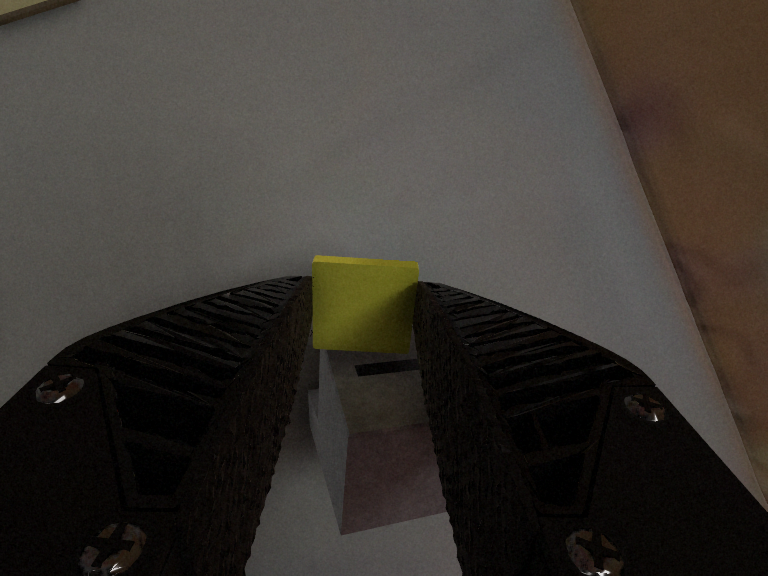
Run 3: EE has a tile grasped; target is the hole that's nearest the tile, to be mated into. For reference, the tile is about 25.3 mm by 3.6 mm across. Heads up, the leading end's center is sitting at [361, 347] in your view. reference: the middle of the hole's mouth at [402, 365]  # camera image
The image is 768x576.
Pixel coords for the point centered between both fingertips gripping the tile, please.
[364, 294]
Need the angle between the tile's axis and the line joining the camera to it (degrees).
53
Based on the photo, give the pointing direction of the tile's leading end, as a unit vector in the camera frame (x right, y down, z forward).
[-0.07, 0.88, 0.48]
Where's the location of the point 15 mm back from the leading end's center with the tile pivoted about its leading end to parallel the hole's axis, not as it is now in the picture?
[365, 298]
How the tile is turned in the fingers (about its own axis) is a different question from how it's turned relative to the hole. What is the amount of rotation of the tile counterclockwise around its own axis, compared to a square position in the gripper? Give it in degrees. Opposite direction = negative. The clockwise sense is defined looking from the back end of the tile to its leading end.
-1
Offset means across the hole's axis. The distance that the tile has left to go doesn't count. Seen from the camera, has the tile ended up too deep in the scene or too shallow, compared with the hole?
Too shallow
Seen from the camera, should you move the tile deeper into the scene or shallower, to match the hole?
Deeper
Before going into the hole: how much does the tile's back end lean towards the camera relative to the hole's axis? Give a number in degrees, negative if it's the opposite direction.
1
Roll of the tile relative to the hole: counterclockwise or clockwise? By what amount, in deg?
16° clockwise
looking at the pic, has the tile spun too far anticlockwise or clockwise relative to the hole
clockwise
